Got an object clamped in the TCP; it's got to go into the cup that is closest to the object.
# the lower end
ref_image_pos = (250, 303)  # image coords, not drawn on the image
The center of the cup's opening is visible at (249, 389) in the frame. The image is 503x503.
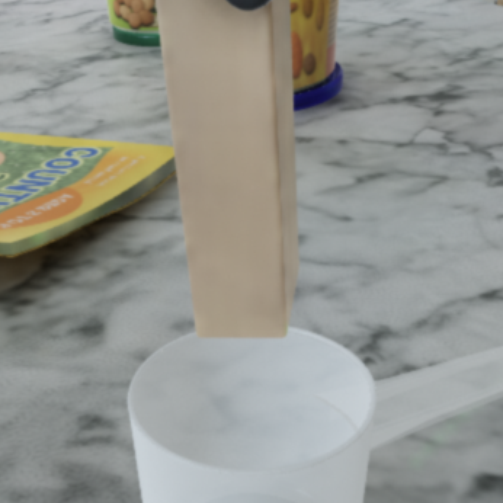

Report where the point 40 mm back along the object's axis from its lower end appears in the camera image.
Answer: (233, 72)
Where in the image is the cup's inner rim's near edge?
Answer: (249, 468)
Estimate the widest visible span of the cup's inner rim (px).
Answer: 237 px
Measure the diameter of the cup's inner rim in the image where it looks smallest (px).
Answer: 142 px
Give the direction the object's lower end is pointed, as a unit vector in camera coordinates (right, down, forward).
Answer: [0.16, 0.80, 0.58]
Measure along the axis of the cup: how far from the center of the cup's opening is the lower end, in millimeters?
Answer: 18 mm
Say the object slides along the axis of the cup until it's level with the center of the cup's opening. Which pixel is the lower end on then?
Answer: (251, 383)
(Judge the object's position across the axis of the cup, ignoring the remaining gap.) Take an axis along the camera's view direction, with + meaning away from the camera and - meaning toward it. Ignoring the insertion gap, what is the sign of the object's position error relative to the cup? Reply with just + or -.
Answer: +
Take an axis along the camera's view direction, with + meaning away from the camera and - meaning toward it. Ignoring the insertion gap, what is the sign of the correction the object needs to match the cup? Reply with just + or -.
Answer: -
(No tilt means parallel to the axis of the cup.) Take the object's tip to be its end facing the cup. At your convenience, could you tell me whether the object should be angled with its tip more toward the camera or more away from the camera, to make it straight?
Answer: Away
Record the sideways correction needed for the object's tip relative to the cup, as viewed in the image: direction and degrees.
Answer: Left, 3°
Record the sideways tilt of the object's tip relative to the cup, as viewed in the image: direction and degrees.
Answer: Right, 3°
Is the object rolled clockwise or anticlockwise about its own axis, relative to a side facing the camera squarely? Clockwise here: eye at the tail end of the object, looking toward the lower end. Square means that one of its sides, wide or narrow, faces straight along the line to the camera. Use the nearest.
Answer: Clockwise
